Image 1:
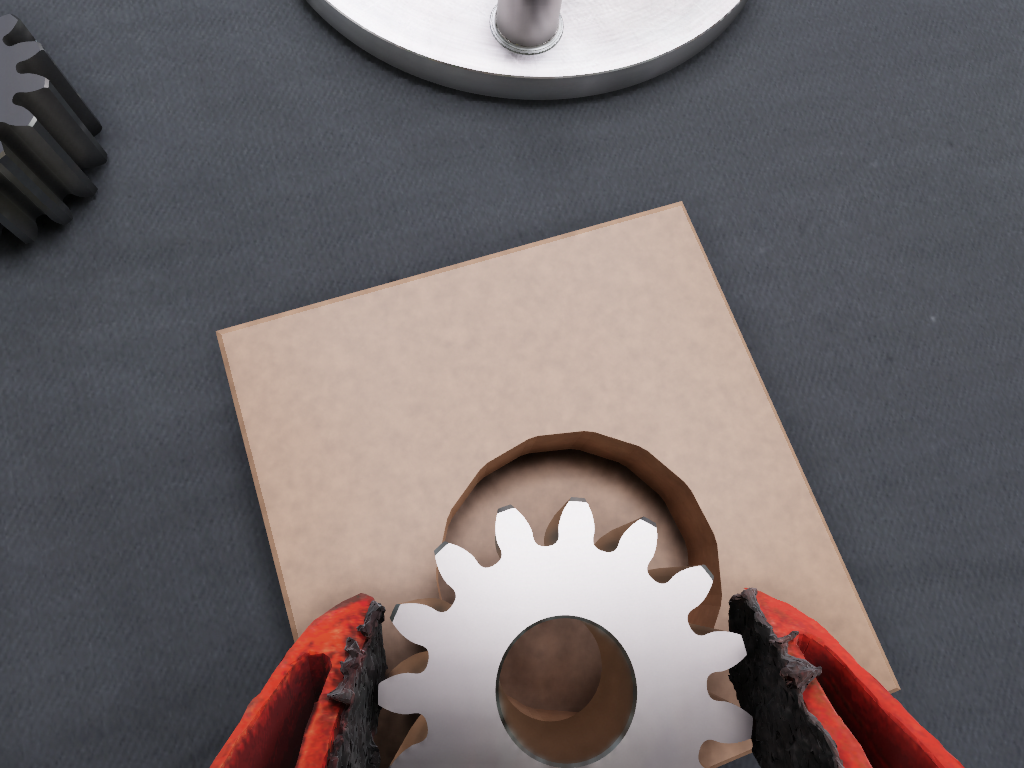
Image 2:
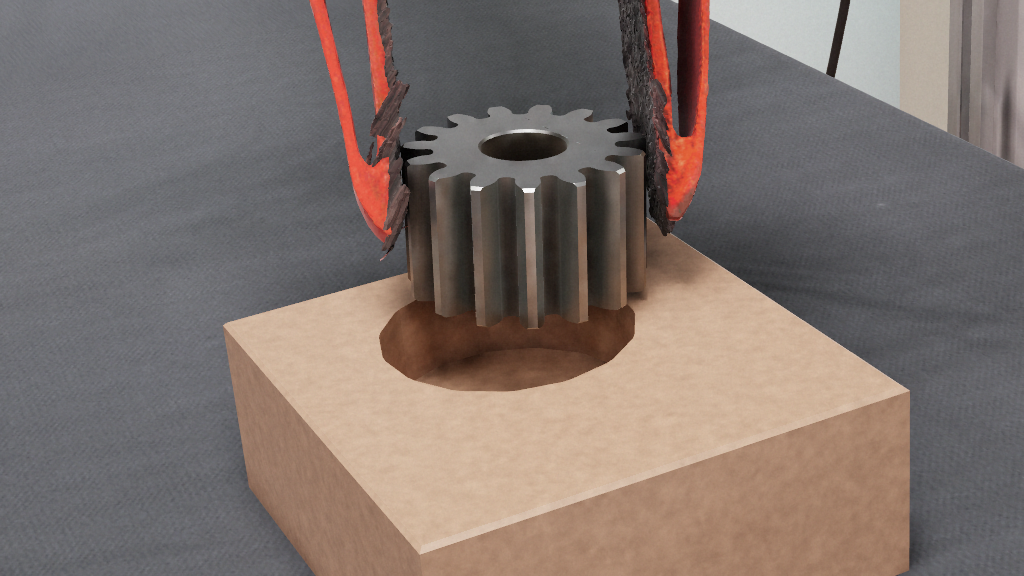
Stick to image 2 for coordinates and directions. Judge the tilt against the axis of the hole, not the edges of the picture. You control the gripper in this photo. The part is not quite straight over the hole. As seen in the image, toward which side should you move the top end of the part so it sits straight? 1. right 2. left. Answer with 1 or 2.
2
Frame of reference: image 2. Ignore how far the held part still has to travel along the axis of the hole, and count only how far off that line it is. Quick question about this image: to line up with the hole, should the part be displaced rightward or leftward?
It should be displaced leftward.
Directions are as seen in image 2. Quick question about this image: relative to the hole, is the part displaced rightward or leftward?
It's displaced rightward.
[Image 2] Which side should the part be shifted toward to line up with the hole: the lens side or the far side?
the lens side
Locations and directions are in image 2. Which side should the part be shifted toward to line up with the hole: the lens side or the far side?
the lens side
